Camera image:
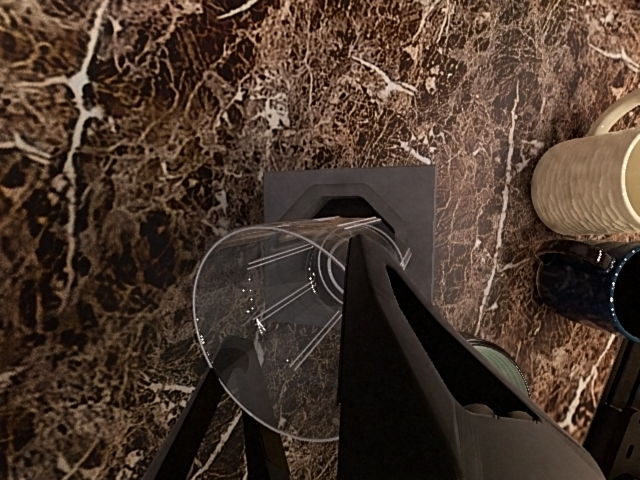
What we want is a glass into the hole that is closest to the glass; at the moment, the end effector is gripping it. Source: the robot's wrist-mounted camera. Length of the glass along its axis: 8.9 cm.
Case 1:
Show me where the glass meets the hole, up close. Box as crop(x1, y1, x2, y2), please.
crop(200, 150, 480, 430)
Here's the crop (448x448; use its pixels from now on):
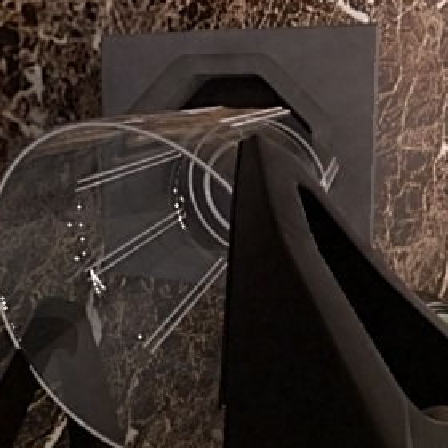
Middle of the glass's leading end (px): (254, 188)
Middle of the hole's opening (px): (220, 163)
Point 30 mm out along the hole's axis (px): (198, 173)
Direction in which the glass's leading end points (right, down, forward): [0.45, -0.21, 0.87]
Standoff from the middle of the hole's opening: 8.4 mm
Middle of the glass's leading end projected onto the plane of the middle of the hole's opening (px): (258, 185)
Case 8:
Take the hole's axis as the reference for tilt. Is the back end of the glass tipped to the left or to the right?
left
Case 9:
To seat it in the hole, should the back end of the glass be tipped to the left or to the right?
right
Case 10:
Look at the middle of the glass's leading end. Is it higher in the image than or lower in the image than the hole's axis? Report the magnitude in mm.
8.1 mm lower
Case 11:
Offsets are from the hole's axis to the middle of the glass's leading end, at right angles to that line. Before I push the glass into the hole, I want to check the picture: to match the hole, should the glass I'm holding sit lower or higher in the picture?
higher
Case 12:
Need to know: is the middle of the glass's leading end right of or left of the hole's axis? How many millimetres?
15.7 mm right
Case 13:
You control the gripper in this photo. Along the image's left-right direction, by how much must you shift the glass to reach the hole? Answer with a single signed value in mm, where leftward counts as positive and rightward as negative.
+15.7 mm
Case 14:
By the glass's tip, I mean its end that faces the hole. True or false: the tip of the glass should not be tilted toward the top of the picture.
True
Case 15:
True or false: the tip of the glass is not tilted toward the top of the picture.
False
